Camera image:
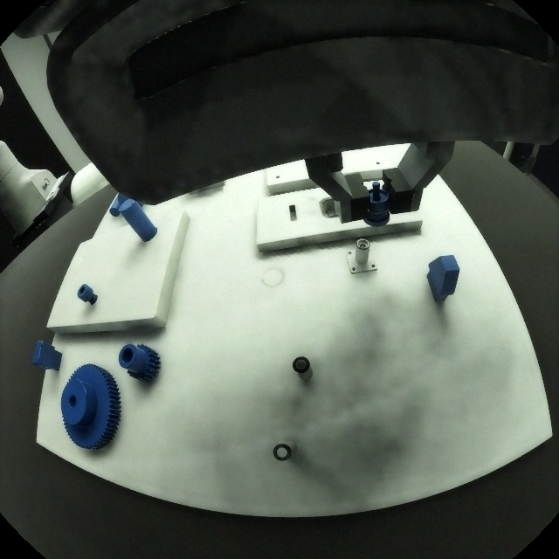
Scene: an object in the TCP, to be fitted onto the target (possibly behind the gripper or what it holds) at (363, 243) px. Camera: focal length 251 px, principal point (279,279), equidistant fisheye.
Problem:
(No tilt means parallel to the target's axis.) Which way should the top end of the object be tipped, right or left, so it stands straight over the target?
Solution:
It should be tipped right.

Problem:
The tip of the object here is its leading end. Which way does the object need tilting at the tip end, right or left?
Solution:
Left

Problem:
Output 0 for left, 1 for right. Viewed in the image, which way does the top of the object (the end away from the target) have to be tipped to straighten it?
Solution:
1

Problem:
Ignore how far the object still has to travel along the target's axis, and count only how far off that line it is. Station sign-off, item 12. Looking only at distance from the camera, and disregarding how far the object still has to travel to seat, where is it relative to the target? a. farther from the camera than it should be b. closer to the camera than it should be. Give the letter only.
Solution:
a

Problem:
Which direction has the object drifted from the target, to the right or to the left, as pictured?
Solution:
It has drifted to the right.

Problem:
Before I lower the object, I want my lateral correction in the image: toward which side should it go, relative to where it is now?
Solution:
The left.

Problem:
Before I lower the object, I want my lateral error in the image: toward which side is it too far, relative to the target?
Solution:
The right.
